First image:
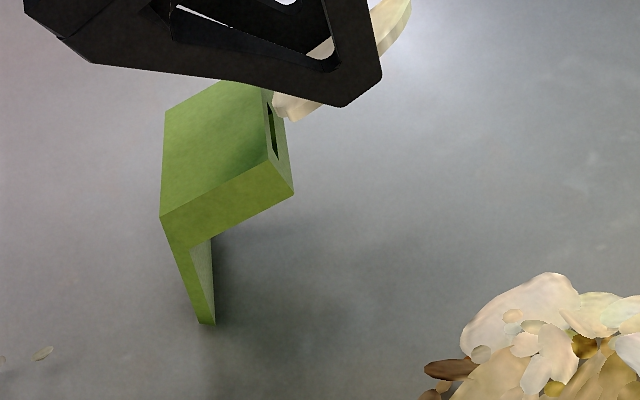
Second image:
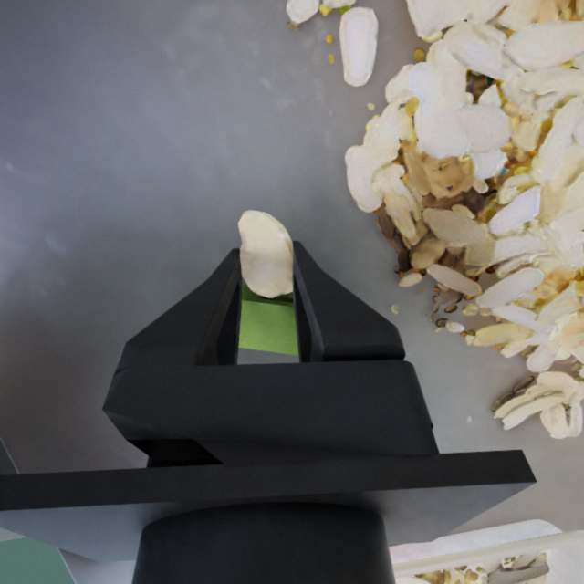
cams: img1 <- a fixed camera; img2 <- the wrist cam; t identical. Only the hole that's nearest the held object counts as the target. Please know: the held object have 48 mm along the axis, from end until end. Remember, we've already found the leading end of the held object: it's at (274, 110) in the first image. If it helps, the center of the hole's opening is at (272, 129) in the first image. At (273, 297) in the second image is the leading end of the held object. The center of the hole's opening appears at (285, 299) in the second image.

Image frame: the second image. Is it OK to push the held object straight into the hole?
Not yet. Tilt the held object's rear end 9 deg right and 6 deg to the far side, pivoting on its leading end. Move the held object 5.8 mm right and 0.9 mm to the far side. Then push it straight in.

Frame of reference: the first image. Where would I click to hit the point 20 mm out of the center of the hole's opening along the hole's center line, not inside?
(336, 94)

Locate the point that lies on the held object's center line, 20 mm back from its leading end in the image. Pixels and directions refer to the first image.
(330, 64)

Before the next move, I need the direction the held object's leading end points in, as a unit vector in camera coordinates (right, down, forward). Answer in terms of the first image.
[-0.78, 0.61, 0.17]

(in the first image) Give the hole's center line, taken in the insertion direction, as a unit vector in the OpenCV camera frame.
[-0.87, 0.44, 0.22]

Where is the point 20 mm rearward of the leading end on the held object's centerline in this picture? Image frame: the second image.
(267, 265)

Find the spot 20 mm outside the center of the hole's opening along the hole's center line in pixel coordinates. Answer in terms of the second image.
(288, 265)

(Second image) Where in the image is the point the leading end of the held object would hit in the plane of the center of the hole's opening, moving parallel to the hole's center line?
(273, 300)

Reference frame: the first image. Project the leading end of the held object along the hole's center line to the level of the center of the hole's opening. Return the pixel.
(268, 114)

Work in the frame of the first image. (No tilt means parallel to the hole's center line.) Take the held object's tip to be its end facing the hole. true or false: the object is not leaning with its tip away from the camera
true
